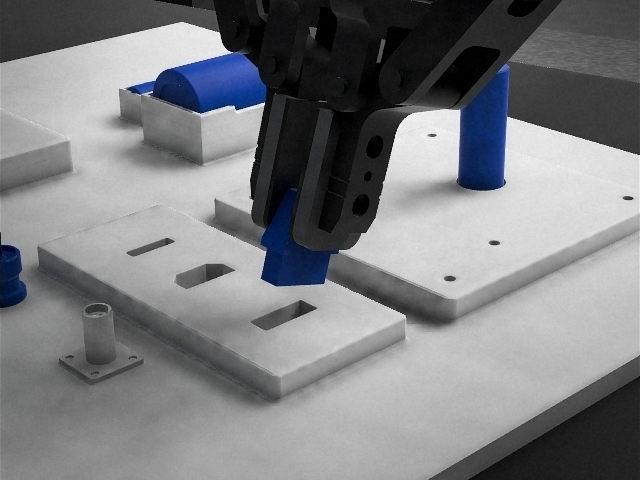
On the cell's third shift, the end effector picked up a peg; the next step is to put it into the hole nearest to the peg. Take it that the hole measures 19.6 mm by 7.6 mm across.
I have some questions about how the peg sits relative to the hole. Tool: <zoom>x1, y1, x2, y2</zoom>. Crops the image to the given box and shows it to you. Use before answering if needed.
<zoom>240, 210, 390, 360</zoom>
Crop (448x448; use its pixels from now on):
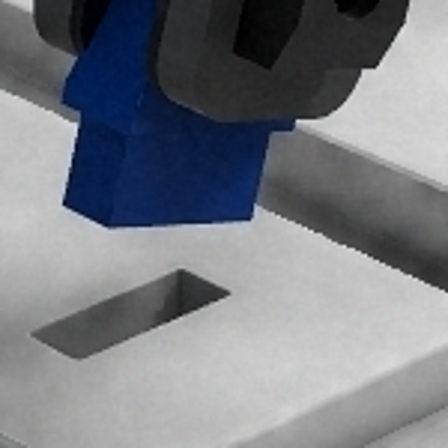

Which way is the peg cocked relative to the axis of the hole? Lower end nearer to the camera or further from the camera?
nearer
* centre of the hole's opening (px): [130, 312]
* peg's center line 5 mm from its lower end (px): [168, 162]
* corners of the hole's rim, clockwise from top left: [25, 332], [180, 267], [233, 292], [78, 360]
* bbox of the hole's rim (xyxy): [25, 267, 233, 360]
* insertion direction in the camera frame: [0.01, 0.91, 0.41]
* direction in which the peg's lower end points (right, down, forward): [-0.21, 0.95, 0.23]
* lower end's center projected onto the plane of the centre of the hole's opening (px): [160, 310]
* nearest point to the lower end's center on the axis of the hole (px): [127, 215]
